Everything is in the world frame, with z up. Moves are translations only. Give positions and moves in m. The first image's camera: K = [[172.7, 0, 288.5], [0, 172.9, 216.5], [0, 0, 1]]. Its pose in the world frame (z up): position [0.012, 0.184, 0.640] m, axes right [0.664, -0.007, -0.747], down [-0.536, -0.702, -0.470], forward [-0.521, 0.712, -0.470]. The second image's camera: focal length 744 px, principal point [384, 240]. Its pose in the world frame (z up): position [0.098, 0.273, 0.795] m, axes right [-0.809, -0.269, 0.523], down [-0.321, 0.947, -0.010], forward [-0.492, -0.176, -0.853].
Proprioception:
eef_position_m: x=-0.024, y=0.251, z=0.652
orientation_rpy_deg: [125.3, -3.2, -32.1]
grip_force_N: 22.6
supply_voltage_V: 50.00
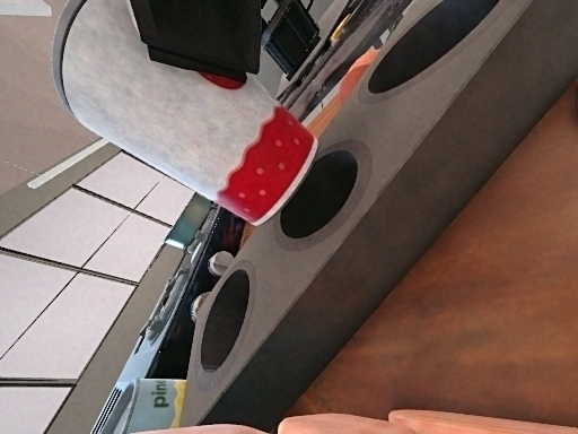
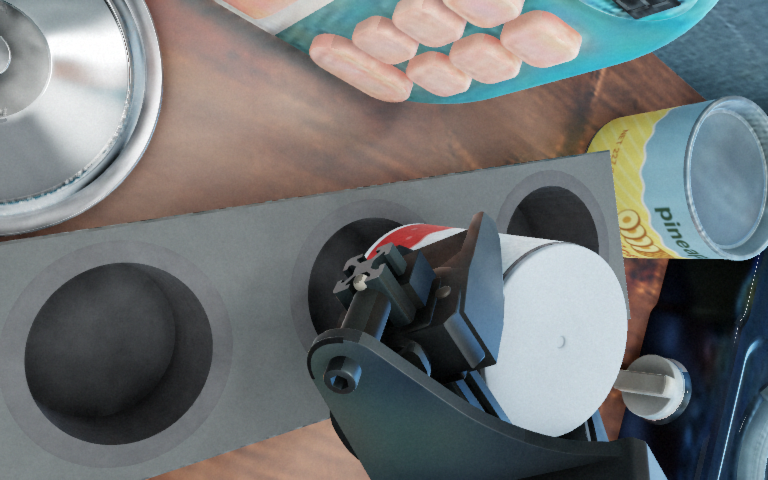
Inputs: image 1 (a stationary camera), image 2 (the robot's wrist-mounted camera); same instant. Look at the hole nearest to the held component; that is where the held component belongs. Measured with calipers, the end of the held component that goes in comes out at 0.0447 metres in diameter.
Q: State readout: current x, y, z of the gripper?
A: x=-0.024, y=0.251, z=0.652

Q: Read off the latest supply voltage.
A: 50.00 V

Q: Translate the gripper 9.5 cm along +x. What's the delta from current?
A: x=0.095, y=0.000, z=0.000

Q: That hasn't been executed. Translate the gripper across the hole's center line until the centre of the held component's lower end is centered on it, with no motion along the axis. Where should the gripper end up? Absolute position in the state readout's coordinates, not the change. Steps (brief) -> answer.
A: Now at x=-0.024, y=0.251, z=0.652
Move by x=0.005, y=0.000, z=0.000
x: -0.024 + 0.005 = -0.019
y: 0.251 + 0.000 = 0.251
z: 0.652 + 0.000 = 0.652
So: x=-0.019, y=0.251, z=0.652
